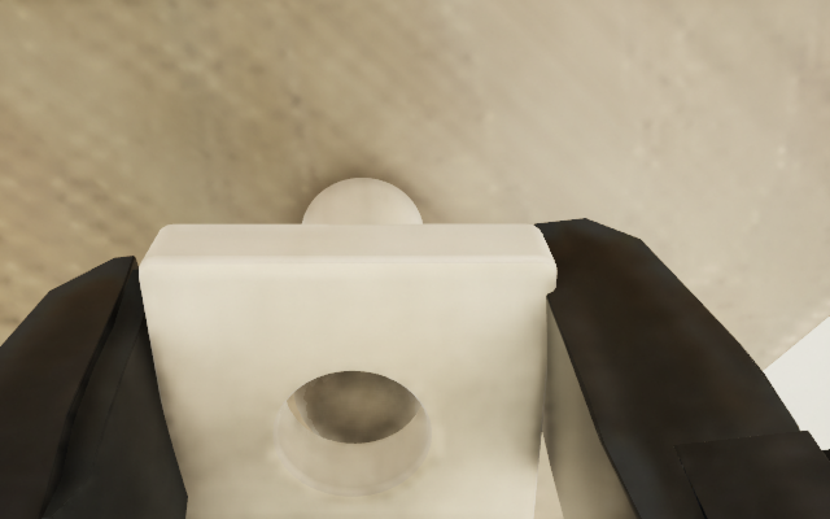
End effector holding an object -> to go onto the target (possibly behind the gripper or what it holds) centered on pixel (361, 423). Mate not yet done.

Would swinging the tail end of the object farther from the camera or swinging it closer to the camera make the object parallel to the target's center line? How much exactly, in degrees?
0°
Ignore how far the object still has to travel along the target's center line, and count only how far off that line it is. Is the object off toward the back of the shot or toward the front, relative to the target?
Toward the front
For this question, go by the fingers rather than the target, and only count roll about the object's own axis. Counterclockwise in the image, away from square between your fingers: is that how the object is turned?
No
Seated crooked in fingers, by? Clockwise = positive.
+6°
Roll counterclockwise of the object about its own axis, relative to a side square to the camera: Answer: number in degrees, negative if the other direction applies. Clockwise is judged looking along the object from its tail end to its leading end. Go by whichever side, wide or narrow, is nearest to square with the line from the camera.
3
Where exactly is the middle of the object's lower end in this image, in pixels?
(358, 385)
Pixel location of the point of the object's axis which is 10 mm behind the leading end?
(356, 437)
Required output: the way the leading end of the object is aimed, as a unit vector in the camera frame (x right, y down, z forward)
[-0.05, -0.45, 0.89]
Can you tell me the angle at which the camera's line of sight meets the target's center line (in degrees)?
38°
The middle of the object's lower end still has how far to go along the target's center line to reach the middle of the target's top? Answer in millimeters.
4.1 mm
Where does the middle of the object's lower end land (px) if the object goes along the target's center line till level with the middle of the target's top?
(358, 366)
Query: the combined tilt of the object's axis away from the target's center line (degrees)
1°
